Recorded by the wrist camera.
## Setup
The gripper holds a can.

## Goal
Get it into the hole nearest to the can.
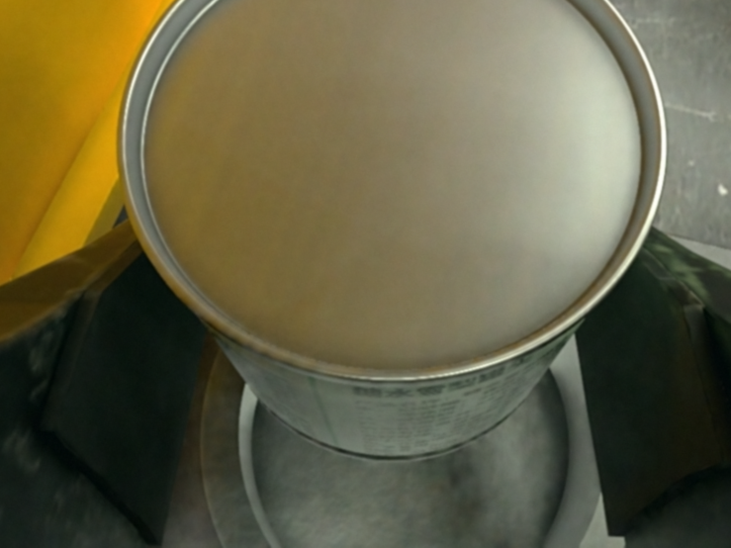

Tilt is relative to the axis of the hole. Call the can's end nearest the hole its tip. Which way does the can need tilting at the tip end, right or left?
Left
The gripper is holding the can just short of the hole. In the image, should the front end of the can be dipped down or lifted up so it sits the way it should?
up
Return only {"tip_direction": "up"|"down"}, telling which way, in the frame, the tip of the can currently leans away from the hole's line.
{"tip_direction": "down"}
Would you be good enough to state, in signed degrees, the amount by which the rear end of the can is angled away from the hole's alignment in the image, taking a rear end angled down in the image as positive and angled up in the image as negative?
-4°
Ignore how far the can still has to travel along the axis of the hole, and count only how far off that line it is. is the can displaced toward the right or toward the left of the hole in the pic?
toward the left
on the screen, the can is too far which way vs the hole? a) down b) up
b
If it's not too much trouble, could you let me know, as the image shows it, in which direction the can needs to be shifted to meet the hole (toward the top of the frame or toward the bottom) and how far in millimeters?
Toward the bottom of the frame, 25.2 mm
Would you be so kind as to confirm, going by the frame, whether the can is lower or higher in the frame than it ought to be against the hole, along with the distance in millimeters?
Higher, 25.2 mm
